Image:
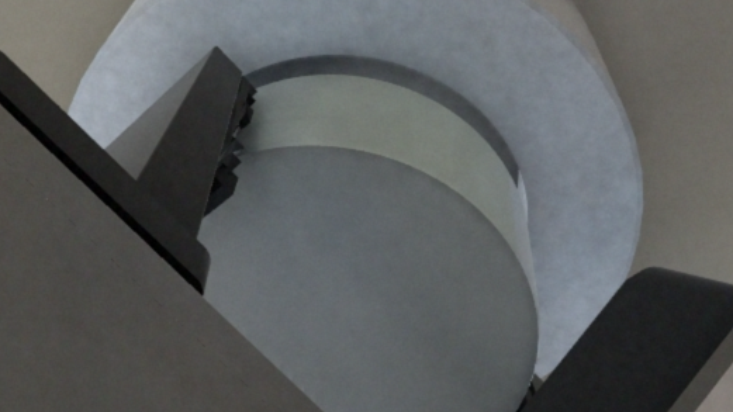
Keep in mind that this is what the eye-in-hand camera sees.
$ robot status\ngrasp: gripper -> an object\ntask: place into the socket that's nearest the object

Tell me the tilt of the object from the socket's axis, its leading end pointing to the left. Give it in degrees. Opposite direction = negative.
-2
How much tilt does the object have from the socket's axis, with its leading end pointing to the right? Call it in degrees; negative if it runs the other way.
+2
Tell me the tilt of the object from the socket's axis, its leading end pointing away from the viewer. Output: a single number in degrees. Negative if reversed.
+4
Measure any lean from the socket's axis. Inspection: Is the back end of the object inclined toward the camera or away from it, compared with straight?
The back end is inclined 4° toward the camera.
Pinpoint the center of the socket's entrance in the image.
(339, 221)
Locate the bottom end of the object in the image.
(337, 246)
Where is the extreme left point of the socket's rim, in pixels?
(160, 200)
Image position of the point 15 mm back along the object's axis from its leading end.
(329, 292)
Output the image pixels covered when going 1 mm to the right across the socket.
5.2
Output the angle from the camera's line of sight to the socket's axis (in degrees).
34
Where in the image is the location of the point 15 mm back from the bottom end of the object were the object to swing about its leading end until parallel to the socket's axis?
(331, 298)
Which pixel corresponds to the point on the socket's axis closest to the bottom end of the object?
(337, 246)
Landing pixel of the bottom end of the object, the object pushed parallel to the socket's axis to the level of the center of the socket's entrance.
(340, 222)
